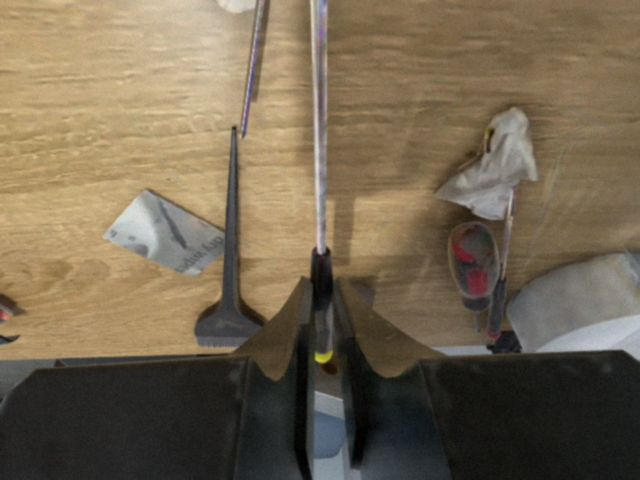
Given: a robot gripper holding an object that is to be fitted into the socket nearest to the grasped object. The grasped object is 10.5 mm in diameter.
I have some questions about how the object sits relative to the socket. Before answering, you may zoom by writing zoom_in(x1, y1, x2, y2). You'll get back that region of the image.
zoom_in(290, 310, 390, 410)
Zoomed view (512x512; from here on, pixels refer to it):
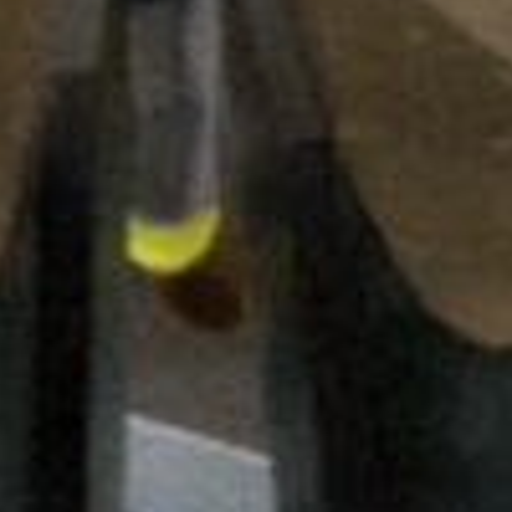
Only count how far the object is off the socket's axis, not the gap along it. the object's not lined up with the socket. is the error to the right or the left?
to the left
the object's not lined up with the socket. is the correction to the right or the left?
to the right
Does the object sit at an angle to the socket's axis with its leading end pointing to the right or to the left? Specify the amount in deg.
Right, 7°
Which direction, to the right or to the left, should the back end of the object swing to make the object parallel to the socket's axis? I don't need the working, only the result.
Right
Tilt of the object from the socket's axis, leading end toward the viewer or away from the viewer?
Away
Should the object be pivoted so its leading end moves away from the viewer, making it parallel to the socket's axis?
No
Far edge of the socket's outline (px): (228, 224)
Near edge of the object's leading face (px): (148, 271)
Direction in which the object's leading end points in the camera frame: [0.01, 0.64, 0.77]
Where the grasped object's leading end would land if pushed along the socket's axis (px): (154, 257)
